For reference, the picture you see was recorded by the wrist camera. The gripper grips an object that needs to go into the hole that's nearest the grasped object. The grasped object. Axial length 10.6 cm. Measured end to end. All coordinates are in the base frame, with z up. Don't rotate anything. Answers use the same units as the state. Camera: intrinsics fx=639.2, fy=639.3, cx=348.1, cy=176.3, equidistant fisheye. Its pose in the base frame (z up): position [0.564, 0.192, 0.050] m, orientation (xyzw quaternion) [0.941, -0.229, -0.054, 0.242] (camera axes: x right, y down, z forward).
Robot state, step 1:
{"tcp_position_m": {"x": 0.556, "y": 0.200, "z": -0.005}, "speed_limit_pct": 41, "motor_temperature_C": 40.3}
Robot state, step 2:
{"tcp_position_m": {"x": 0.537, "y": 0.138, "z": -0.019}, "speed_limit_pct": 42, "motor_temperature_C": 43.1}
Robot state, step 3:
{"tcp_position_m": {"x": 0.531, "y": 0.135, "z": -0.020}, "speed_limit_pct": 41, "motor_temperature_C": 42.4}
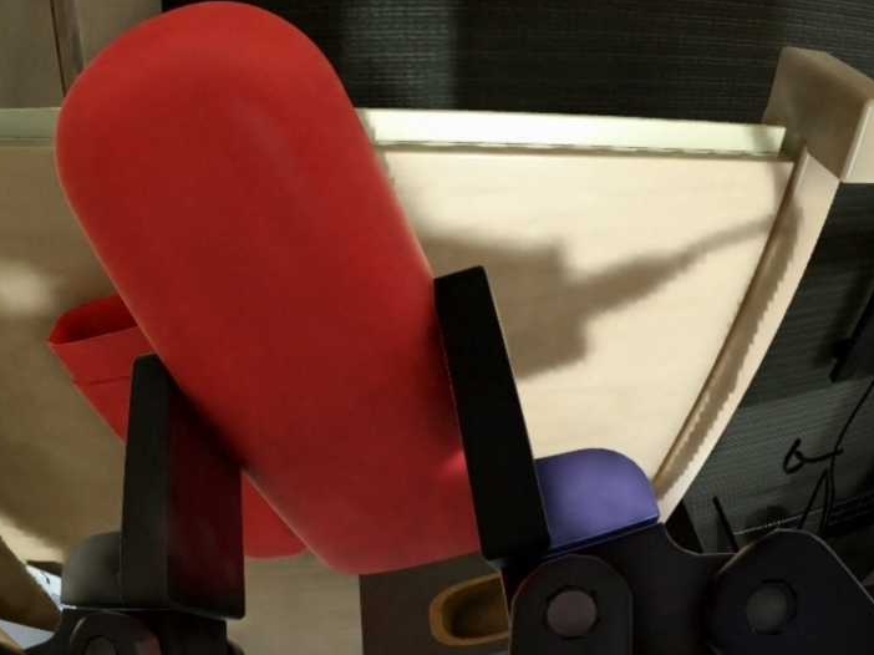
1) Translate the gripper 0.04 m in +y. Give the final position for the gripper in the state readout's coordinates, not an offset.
{"x": 0.531, "y": 0.175, "z": -0.020}

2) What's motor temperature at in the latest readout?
42.4 C

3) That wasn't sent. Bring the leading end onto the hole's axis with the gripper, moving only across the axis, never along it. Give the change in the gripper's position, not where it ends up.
{"x": 0.004, "y": -0.001, "z": -0.016}
